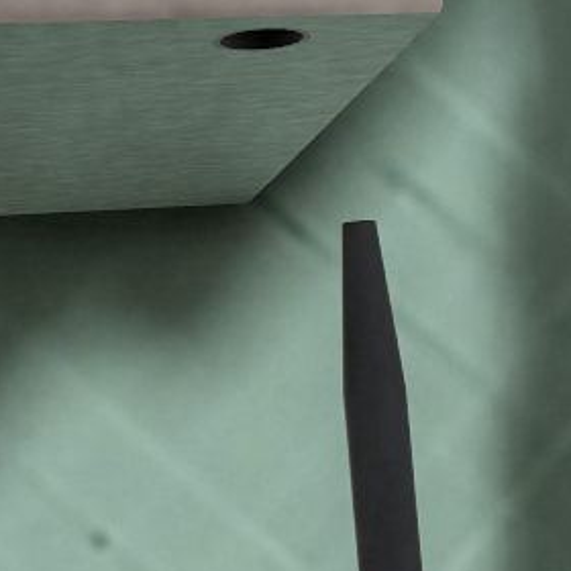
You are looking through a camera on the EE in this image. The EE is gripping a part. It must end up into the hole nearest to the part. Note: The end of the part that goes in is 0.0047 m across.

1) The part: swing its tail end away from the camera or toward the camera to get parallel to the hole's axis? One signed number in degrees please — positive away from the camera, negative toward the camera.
0
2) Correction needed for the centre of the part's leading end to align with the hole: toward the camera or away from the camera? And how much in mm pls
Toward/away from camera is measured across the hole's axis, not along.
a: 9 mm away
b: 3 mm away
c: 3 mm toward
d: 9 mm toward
c
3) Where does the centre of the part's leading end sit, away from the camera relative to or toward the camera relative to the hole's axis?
away
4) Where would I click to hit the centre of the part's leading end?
(358, 222)
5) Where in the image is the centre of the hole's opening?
(261, 39)
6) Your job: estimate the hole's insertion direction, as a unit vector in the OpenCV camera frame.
[-0.09, -0.99, -0.07]
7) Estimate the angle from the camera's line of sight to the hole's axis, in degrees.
77°
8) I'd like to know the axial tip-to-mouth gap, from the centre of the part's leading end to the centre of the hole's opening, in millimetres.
13 mm
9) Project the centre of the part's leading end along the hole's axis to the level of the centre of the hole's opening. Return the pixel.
(342, 44)
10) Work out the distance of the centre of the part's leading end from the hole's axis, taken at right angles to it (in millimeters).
7 mm
